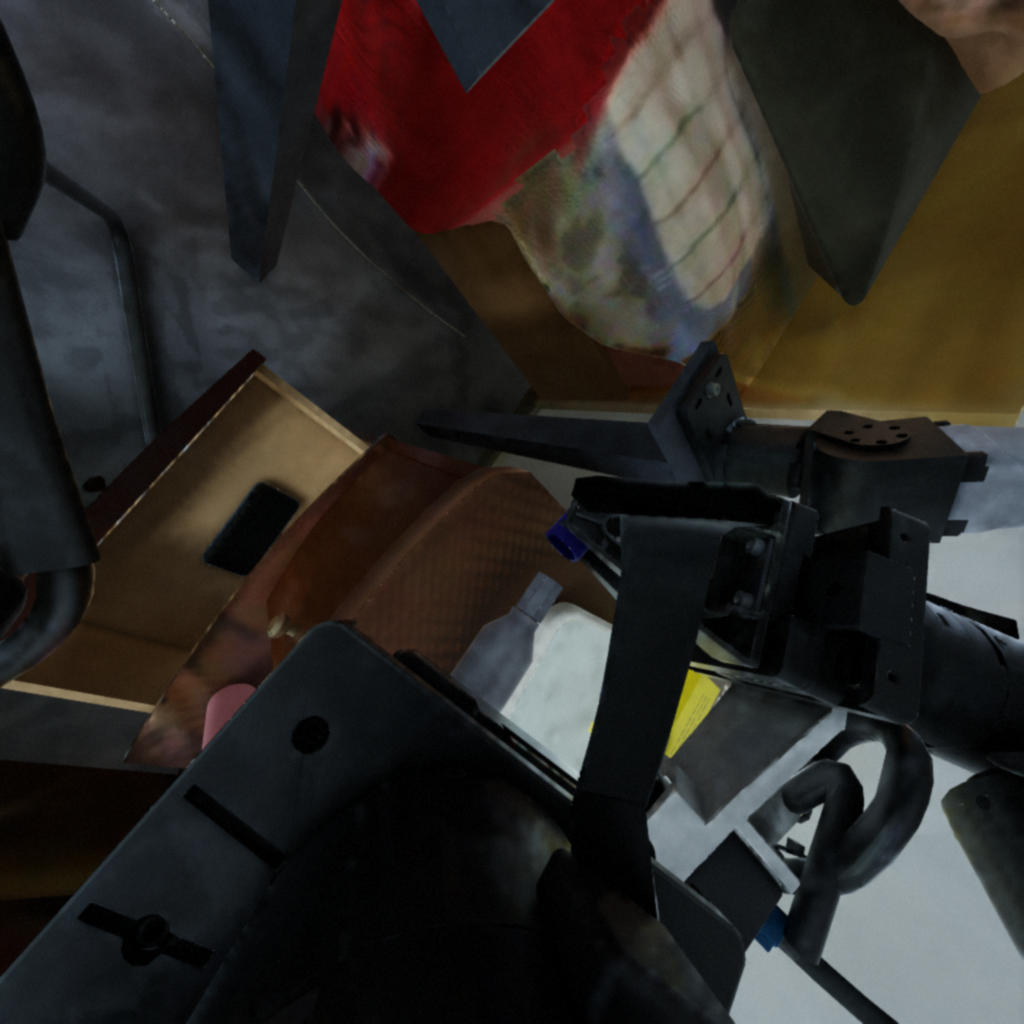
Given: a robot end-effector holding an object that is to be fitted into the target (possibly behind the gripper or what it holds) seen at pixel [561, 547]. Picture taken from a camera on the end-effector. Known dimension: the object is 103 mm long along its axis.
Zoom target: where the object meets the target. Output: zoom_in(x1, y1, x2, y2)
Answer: zoom_in(450, 490, 650, 690)
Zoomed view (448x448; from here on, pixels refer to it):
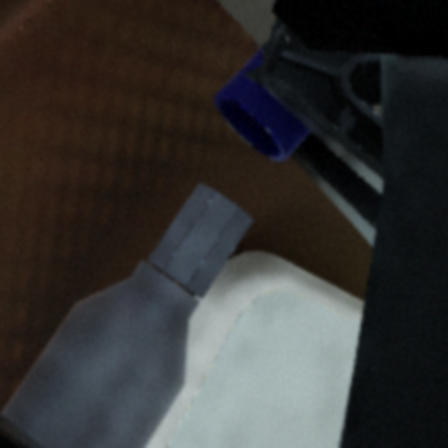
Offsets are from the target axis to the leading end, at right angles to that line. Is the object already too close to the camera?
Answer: No
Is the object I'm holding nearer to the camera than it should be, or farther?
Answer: It's farther than it should be.
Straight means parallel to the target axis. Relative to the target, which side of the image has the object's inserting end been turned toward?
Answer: Left
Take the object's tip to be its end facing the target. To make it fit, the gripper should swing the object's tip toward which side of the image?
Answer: Right
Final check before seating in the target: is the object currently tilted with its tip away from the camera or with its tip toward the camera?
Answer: It is tilted with its tip 3° toward the camera.
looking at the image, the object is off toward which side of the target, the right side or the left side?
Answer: the right side
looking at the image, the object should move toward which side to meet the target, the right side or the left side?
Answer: the left side
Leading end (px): (225, 202)
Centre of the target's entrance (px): (249, 127)
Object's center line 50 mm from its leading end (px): (79, 424)
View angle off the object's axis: 82°
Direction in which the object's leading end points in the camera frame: [0.57, -0.79, 0.23]
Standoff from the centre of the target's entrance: 11 mm
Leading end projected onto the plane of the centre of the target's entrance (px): (260, 164)
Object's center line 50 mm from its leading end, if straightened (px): (46, 396)
